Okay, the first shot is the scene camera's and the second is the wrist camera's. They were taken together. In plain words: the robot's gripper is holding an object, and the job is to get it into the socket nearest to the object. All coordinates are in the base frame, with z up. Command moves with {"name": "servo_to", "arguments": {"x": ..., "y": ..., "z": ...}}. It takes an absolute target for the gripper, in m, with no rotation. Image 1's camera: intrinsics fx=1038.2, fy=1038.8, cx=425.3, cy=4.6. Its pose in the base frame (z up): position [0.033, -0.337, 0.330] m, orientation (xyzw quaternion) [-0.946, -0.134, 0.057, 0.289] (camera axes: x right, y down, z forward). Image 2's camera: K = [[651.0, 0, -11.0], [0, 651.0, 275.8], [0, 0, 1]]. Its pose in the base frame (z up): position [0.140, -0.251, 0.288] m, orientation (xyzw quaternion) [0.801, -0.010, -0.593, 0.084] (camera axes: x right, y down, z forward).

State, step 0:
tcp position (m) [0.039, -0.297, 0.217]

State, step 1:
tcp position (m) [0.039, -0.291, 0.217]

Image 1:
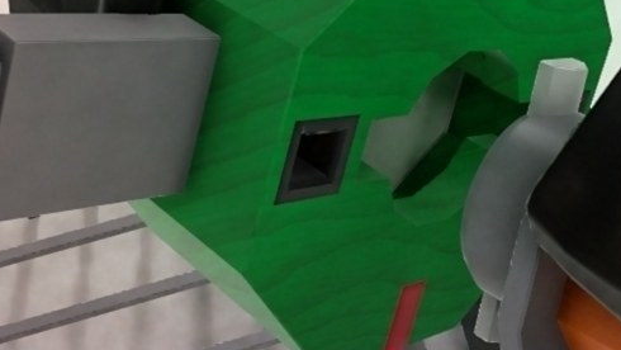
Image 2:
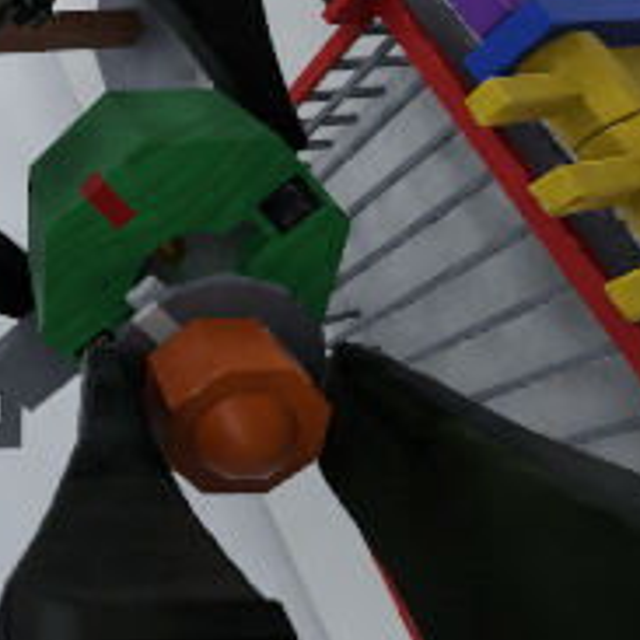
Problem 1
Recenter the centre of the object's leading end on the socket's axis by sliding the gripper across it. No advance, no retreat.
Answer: {"name": "servo_to", "arguments": {"x": 0.042, "y": -0.288, "z": 0.214}}

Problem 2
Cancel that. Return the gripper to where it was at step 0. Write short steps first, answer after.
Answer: Now at [0.039, -0.291, 0.217]
Move by [0.000, -0.006, 0.000]
x: 0.039 + 0.000 = 0.039
y: -0.291 - 0.006 = -0.297
z: 0.217 + 0.000 = 0.217
So: {"name": "servo_to", "arguments": {"x": 0.039, "y": -0.297, "z": 0.217}}
